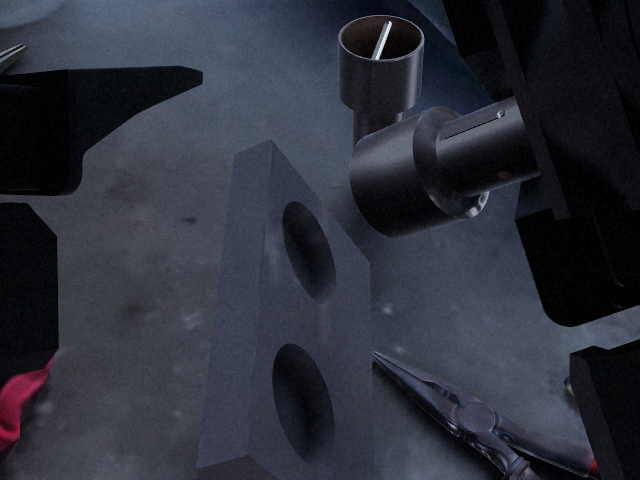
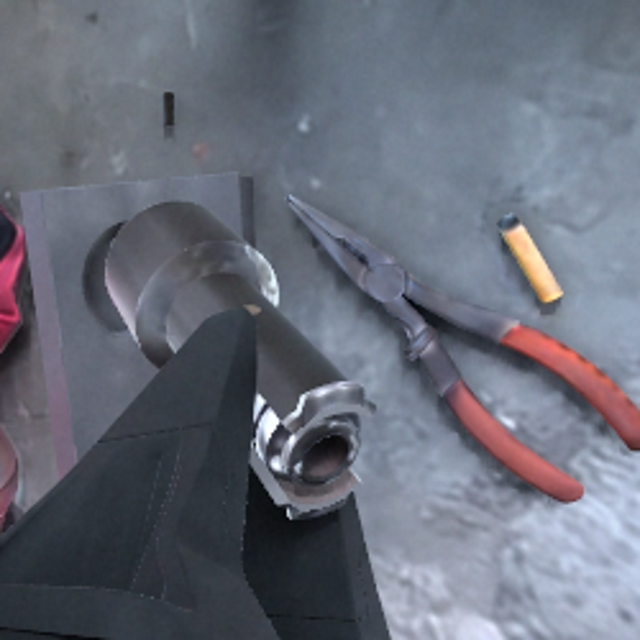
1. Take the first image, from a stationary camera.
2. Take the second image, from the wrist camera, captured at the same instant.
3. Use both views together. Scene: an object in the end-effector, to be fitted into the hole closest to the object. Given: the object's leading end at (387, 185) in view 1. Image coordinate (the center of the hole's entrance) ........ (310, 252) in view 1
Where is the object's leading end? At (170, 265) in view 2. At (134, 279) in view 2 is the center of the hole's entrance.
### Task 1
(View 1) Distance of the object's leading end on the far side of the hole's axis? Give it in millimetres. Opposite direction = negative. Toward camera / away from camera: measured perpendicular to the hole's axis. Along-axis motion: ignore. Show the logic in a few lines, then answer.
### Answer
View 1: leading end at (387, 185), hole at (310, 252)
View 2: leading end at (170, 265), hole at (134, 279)
Let g be the gap along the axis, d the offset away from view 1's camera, and s the offset downward in view 1
s ≈ -13.1 mm
In view 1 it looks 34.1 mm out along the axis: 0.92 g + 0.39 d + 0.01 s = 34.1
In view 2 it looks -5.5 mm across the axis (down is positive): -0.89 d + 0.46 s = -5.5
Solving: g = 37.5 mm, d = -0.6 mm
So: -0.6
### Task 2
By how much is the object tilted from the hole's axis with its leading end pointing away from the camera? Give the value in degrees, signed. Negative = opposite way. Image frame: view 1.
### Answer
24
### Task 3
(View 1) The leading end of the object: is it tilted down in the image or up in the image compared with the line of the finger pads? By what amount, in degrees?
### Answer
0°
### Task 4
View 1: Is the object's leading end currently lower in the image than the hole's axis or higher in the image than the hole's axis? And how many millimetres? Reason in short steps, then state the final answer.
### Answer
Leading end at (387, 185), hole at (310, 252)
Gap along the axis ≈ 37.4 mm
Pushed straight in, it lands at (297, 219)
Its miss has a component of 35.0 px up in the image
Scale that way ≈ 2.68 px/mm
Offset = 35.0 / 2.68 = 13.1 mm
So: 13.1 mm higher
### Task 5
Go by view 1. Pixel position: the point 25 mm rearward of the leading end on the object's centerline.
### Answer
(440, 166)
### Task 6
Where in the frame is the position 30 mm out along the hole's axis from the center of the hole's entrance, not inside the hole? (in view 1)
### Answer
(382, 226)
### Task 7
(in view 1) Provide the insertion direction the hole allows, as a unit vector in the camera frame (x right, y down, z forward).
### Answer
[-0.87, 0.31, 0.38]
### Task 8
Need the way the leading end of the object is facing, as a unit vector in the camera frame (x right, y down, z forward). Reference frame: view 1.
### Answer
[-0.66, 0.22, 0.72]
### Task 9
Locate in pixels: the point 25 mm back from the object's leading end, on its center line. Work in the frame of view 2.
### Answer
(201, 303)
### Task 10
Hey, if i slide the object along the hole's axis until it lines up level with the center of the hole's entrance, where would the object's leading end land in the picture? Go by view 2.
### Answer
(107, 258)
